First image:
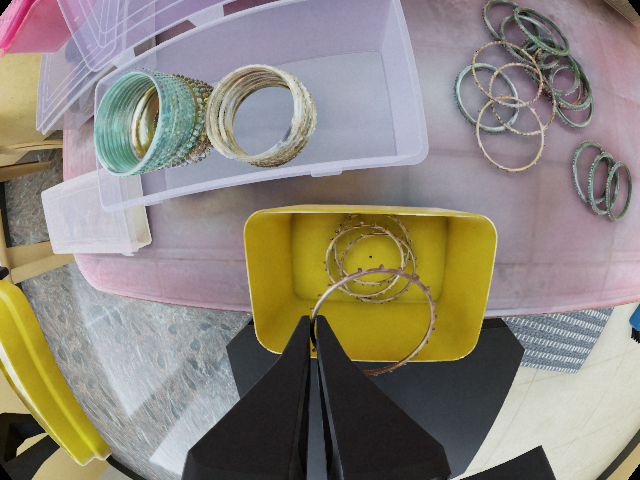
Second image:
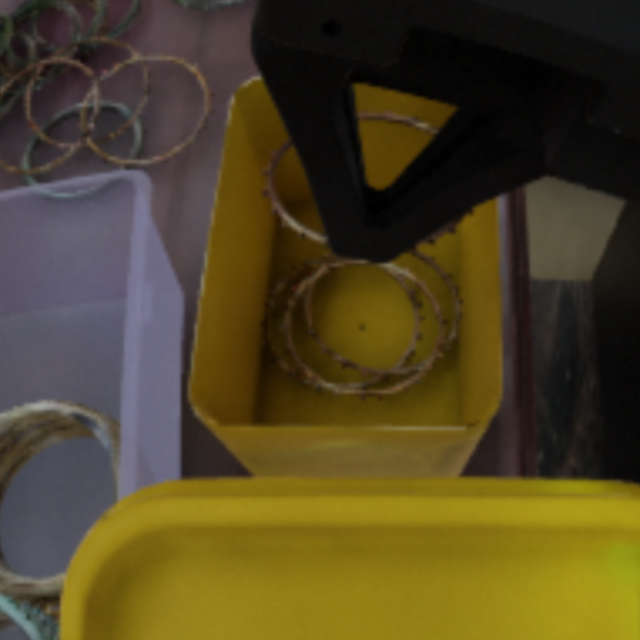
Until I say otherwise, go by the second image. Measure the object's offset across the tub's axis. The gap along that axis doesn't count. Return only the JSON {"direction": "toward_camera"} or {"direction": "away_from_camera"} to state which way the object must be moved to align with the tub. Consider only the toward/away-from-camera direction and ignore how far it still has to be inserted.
{"direction": "toward_camera"}
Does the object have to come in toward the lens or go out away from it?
in
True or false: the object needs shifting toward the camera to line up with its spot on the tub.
True
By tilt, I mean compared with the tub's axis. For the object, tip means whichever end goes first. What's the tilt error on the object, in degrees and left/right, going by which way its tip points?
3° left
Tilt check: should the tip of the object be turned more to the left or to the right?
right
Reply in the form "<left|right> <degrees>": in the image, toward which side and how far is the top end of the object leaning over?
right 3
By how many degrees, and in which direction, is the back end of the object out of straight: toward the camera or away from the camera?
10°, away from the camera
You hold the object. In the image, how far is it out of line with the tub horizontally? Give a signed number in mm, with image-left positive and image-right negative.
-5.8 mm
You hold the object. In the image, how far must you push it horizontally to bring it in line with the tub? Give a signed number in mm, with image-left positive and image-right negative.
+5.8 mm
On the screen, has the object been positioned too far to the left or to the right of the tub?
It has been positioned too far to the right.
